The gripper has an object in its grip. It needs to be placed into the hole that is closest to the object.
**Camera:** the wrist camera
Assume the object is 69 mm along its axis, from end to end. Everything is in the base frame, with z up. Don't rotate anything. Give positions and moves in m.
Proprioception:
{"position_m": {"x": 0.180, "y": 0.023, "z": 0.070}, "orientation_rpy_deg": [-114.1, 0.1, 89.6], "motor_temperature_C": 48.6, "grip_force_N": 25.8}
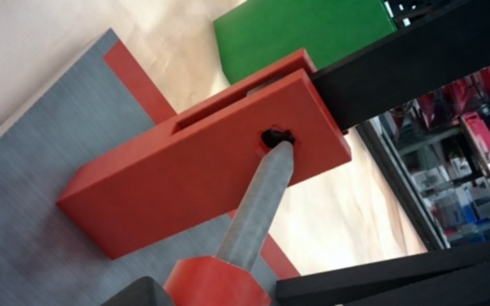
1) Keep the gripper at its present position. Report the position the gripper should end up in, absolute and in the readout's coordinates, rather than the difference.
{"x": 0.180, "y": 0.023, "z": 0.070}
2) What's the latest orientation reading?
[-114.1, 0.1, 89.6]
